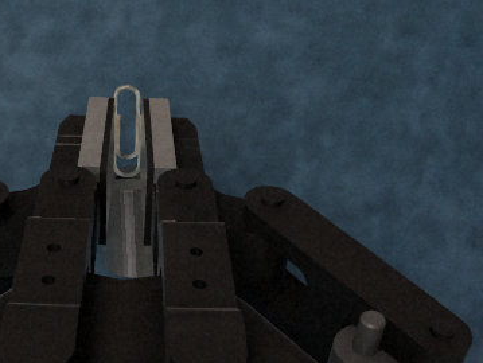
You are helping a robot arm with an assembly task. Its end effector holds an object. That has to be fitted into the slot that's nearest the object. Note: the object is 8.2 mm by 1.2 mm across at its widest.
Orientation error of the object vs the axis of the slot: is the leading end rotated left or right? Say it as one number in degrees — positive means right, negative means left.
-4
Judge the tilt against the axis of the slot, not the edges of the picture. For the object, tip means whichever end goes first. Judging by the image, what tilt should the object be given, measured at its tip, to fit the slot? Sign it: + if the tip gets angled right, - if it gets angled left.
4°
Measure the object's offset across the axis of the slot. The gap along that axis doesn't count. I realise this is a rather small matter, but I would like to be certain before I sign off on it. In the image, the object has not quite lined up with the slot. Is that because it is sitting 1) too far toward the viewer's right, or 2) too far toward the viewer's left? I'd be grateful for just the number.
2
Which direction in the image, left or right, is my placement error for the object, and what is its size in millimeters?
Left, 1.6 mm
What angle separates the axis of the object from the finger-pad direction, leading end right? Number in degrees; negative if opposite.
0
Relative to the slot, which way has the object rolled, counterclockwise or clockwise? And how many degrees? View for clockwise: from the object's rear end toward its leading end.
Counterclockwise, 2°
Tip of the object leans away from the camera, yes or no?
Yes
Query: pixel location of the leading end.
[126, 176]
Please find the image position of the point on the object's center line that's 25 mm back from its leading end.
[128, 97]
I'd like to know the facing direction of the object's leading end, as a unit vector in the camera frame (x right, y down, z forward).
[0.00, 0.83, 0.56]
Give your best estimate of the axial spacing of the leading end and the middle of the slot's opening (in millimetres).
0.8 mm
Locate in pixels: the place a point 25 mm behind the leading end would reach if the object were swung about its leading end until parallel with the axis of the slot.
[121, 90]
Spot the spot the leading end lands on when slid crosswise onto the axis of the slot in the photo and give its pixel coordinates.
[132, 174]
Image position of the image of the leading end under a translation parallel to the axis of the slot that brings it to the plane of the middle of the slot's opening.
[126, 179]
